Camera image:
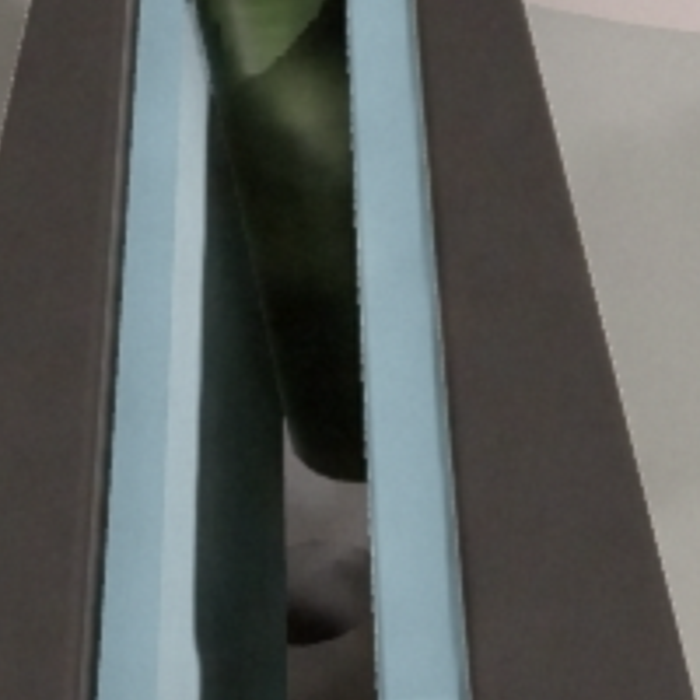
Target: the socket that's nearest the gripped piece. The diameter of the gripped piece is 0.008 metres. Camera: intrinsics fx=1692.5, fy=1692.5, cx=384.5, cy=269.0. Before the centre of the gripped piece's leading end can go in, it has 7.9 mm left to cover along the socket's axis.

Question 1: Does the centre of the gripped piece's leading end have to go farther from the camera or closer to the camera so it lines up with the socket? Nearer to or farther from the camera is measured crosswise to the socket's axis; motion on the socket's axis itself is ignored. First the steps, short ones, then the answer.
Leading end at (364, 451), socket at (308, 591)
Gap along the axis ≈ 7.9 mm
Pushed straight in, it lands at (382, 557)
Its miss has a component of 18.7 px farther from the camera
Scale that way ≈ 10.65 px/mm
Offset = 18.7 / 10.65 = 1.8 mm
Answer: closer

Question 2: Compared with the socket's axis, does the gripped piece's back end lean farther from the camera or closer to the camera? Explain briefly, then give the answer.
Leading end at (364, 451)
20 mm back along its center line: (314, 174)
If it were straight, that would be at (309, 144)
The difference has a component of 26.3 px closer to the camera
At about 8.28 px/mm, that's 26.3 / 8.28 = 3.2 mm
Its back end leans asin(3.2 / 20) = 9° that way, so its leading end points farther from the camera
Answer: closer
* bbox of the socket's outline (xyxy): [230, 540, 388, 646]
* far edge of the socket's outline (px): (301, 541)
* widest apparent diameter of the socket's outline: 159 px
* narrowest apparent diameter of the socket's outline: 102 px
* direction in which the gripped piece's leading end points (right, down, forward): [0.12, 0.77, 0.62]
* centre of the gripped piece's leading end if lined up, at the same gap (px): (286, 485)
